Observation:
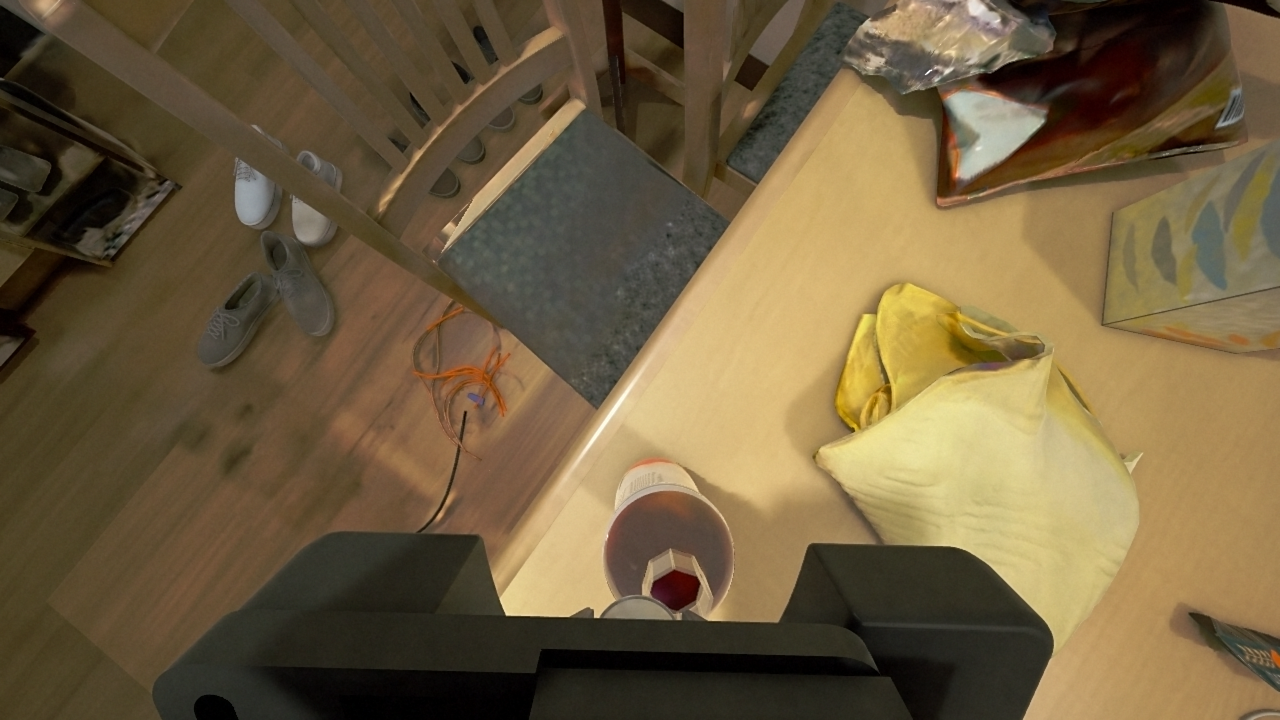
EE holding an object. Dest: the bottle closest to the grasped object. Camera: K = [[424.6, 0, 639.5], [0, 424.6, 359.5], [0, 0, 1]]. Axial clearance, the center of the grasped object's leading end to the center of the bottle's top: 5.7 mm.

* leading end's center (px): x=637, y=645
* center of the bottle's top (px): x=677, y=602
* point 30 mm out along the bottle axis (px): x=686, y=646
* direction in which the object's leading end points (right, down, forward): [0.00, 0.25, 0.97]
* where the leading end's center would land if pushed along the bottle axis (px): x=637, y=636
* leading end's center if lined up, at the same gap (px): x=679, y=609
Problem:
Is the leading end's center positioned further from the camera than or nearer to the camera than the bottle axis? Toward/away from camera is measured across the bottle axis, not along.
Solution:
further
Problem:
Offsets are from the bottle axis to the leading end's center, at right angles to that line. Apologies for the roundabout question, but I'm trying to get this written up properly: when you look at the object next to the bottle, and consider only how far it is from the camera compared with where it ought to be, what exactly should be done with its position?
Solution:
Move it closer to the camera
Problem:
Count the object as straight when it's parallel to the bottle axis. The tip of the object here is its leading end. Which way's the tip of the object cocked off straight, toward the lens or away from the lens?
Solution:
Away
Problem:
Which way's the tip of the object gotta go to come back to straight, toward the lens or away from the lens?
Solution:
Toward
